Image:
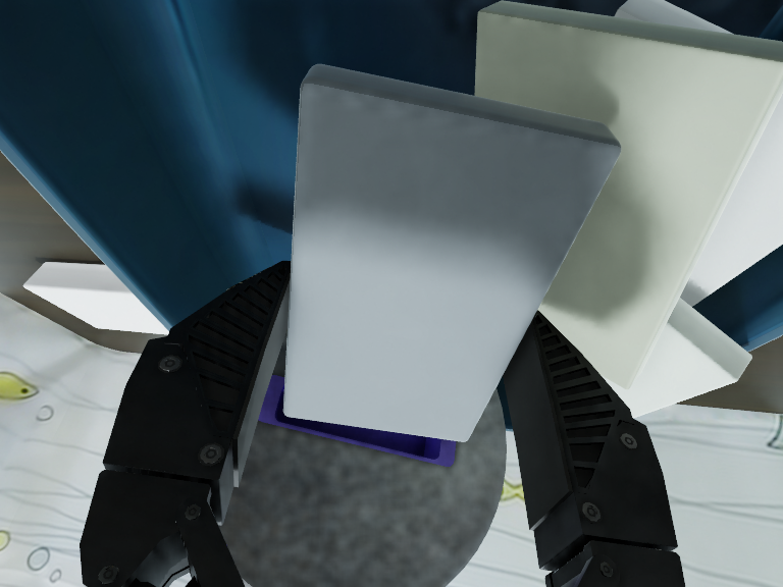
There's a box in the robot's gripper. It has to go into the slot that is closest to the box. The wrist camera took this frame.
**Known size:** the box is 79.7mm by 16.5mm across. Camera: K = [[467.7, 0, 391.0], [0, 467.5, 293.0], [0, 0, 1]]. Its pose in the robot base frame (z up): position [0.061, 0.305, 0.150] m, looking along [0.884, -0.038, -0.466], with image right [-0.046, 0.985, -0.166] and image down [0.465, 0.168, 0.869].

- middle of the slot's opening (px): (363, 422)
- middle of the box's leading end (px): (377, 416)
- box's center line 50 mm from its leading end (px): (399, 337)
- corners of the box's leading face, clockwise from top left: (290, 388), (464, 414), (466, 444), (282, 418)
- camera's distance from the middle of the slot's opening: 22.7 cm
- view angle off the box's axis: 35°
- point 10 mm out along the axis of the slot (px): (370, 418)
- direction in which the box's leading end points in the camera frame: [-0.18, 0.74, 0.65]
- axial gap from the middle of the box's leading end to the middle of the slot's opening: 0.0180 m
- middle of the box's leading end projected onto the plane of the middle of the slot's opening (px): (364, 422)
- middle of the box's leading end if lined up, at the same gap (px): (376, 415)

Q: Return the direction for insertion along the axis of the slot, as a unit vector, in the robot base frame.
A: [0.95, -0.32, 0.00]

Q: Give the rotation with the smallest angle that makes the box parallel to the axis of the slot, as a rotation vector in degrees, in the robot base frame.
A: [7, 21, -13]

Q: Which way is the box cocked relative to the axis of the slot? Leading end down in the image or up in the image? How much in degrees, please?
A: down, 26°

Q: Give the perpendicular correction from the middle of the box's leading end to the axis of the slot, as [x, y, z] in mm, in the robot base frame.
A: [-0.2, -0.5, 0.1]
